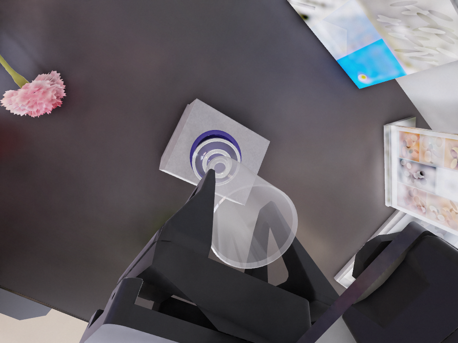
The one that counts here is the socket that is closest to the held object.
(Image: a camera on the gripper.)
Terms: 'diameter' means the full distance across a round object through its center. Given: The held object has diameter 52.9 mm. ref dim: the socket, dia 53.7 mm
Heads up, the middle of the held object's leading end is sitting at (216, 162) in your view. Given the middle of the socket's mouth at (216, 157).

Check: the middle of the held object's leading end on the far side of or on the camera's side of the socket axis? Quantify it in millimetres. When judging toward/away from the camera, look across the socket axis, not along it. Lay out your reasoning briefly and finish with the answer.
Leading end at (216, 162), socket at (216, 157)
Gap along the axis ≈ 17.7 mm
Pushed straight in, it lands at (210, 162)
Its miss has a component of 6.2 px towards the camera
Scale that way ≈ 0.82 px/mm
Offset = 6.2 / 0.82 = 7.6 mm
So: 7.6 mm to the camera's side
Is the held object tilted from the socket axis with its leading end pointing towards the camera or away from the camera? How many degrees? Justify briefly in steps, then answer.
Leading end at (216, 162)
50 mm back along its center line: (224, 175)
If it were straight, that would be at (236, 161)
The difference has a component of 12.3 px towards the camera
At about 1.02 px/mm, that's 12.3 / 1.02 = 12.1 mm
Its tail end leans asin(12.1 / 50) = 14° that way, so its leading end points away from the camera
So: 14° away
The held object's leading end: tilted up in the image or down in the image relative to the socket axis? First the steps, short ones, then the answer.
Leading end at (216, 162)
50 mm back along its center line: (224, 175)
If it were straight, that would be at (236, 161)
The difference has a component of 12.8 px down in the image
At about 1.12 px/mm, that's 12.8 / 1.12 = 11.4 mm
Its tail end leans asin(11.4 / 50) = 13° that way, so its leading end points up in the image
So: Up
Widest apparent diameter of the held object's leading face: 49 px
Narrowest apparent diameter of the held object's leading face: 47 px
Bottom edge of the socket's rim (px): (218, 180)
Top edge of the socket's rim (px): (215, 134)
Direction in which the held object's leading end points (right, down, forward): [-0.18, -0.26, 0.95]
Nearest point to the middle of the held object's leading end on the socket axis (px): (222, 157)
